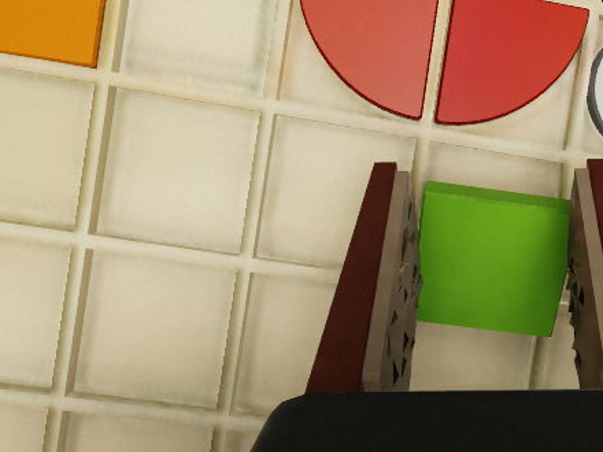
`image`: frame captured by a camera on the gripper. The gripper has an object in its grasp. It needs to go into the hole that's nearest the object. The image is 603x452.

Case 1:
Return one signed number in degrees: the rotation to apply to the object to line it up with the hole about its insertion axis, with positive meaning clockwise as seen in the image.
2

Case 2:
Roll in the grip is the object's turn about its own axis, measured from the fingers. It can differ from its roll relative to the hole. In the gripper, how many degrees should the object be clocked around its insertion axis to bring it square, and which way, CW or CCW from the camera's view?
10° CCW

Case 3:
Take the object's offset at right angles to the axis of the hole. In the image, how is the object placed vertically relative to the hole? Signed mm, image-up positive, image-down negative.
-6 mm

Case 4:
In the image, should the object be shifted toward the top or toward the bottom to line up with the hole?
Toward the top

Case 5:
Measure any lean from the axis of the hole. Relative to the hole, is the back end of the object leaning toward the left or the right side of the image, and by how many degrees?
Toward the left side, 7 degrees

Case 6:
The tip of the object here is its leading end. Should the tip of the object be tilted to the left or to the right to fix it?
The tip should be tilted to the left.

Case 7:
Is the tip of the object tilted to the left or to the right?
The tip is tilted to the right.

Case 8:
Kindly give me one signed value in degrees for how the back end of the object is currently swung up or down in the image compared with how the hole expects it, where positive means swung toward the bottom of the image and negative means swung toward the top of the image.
+26°

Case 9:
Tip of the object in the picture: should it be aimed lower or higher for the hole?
lower

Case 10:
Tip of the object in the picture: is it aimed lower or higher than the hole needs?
higher
